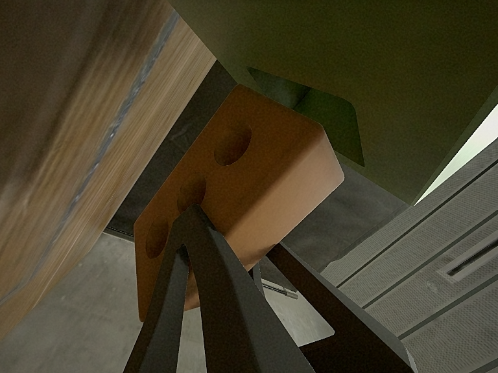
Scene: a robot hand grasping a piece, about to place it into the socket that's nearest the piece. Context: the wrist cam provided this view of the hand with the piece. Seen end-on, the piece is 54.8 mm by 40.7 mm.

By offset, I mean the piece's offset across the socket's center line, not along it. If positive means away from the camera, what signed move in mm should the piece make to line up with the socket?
+4 mm
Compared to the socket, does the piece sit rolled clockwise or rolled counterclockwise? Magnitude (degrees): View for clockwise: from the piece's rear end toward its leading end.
Counterclockwise, 1 degree
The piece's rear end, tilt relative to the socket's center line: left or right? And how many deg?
Left, 1 degree
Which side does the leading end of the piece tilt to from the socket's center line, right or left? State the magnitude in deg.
Right, 1 degree
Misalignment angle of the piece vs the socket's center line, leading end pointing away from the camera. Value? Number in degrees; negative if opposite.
0
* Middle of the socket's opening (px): (303,115)
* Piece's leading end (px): (291,126)
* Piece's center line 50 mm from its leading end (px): (224,204)
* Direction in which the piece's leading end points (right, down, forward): [0.65, -0.73, -0.22]
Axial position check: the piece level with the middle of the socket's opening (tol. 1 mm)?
No
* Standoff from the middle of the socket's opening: 8 mm
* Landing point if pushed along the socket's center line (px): (304,112)
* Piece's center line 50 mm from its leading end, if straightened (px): (225,204)
